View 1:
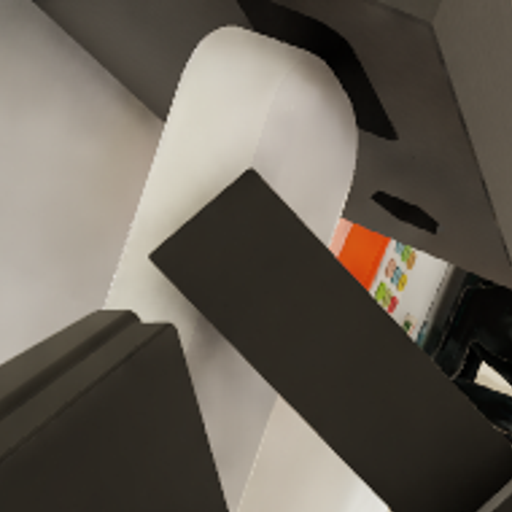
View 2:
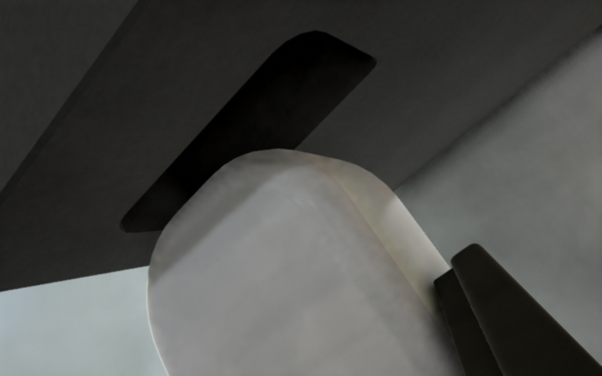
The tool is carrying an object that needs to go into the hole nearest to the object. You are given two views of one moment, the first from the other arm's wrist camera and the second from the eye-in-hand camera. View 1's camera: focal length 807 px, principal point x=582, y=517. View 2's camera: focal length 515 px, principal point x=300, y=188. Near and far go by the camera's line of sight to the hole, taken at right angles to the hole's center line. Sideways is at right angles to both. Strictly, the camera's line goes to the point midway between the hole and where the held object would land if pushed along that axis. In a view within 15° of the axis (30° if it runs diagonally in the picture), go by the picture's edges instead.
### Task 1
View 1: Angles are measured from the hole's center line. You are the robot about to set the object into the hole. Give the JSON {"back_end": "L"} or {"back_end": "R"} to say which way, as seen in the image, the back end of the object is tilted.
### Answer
{"back_end": "R"}

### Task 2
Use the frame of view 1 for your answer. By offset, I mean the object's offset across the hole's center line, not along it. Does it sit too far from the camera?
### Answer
No.

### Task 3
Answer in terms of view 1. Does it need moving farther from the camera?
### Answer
Yes.

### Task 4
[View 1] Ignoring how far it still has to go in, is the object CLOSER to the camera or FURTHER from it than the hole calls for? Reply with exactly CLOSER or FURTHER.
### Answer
CLOSER

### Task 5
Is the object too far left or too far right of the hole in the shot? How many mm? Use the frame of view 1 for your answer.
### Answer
Left, 4.4 mm

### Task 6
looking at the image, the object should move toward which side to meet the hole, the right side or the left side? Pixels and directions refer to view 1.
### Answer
the right side

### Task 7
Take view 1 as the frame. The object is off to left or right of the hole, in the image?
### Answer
Left
